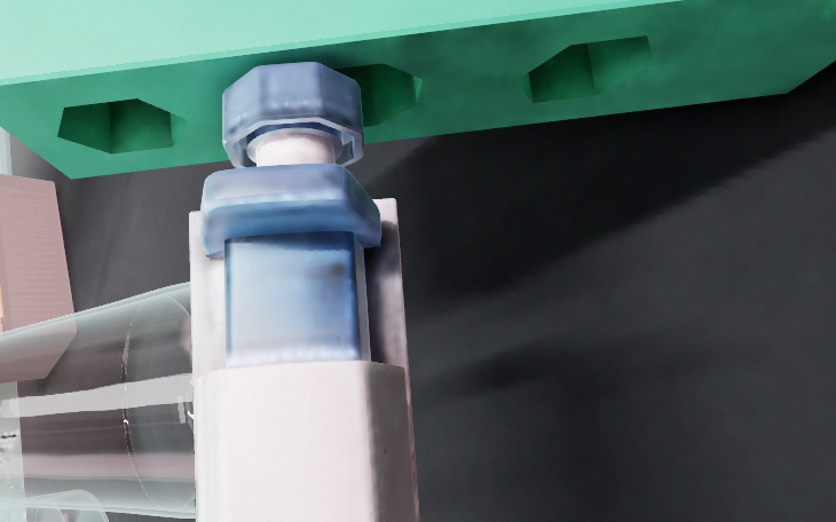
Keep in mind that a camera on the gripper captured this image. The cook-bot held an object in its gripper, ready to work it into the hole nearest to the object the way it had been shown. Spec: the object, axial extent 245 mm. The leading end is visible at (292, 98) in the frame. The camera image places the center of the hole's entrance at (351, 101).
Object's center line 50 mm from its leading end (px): (310, 498)
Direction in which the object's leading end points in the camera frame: [-0.05, -0.98, 0.21]
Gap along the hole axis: 1 mm
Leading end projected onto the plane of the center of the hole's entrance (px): (291, 88)

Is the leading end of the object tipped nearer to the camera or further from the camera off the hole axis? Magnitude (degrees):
Further, 4°

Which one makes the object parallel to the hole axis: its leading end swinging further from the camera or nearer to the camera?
Nearer

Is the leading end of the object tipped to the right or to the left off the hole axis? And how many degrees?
Right, 3°

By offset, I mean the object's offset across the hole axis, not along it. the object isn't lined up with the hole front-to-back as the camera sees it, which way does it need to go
back, away from the camera

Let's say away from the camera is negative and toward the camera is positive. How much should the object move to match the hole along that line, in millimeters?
-6 mm
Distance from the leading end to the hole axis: 10 mm
